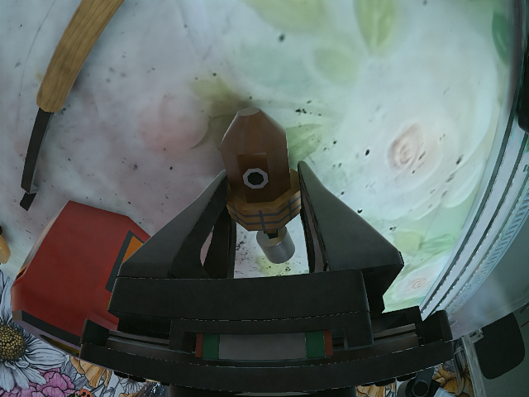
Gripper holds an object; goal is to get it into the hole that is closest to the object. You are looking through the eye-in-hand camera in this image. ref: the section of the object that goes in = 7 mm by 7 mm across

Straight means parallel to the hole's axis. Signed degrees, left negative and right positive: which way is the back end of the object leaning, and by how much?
+12°
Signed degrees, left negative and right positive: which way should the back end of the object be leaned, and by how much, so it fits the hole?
-12°
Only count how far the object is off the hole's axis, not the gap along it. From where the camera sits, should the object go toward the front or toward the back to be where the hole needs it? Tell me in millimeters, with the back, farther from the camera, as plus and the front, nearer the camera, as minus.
-1.9 mm
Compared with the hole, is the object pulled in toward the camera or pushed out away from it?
Pushed out
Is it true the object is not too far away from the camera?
No
